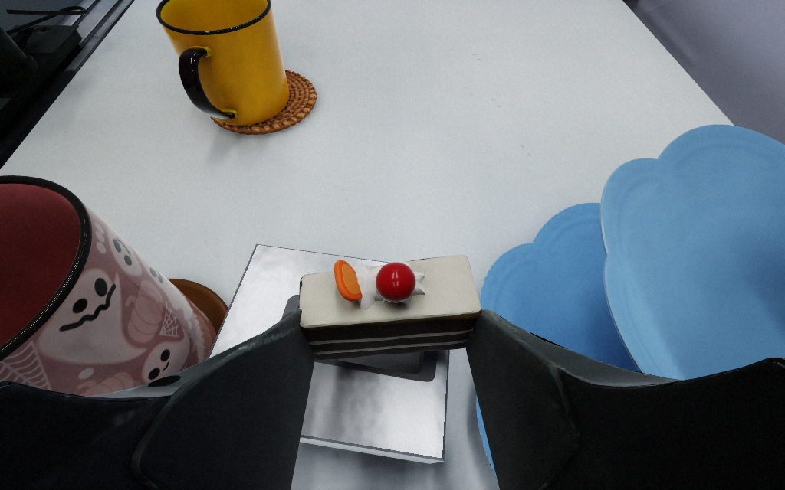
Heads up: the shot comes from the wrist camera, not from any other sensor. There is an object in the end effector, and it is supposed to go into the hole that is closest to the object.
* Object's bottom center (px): (388, 327)
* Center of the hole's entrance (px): (358, 334)
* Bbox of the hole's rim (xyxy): [283, 297, 427, 375]
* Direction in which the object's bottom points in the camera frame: [-0.01, 0.59, 0.81]
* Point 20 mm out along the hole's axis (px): (356, 320)
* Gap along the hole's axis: 25 mm
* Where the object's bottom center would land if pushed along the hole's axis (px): (387, 344)
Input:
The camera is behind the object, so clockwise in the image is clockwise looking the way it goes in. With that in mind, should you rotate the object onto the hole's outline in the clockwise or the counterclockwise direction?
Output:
Rotate it in the clockwise direction.
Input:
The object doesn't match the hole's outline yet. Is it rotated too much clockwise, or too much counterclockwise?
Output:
It's rotated too much counterclockwise.
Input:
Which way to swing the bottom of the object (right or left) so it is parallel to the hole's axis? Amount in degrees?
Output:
Left, 1 deg
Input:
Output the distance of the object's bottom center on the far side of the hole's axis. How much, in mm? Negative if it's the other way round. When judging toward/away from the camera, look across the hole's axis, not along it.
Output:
-7
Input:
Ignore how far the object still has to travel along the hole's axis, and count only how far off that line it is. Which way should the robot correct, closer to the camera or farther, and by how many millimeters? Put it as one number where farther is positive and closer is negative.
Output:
+7 mm
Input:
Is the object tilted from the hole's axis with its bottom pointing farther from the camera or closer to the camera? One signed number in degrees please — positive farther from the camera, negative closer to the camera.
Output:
-3
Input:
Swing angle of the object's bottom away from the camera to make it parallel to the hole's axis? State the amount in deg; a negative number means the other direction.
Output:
+3
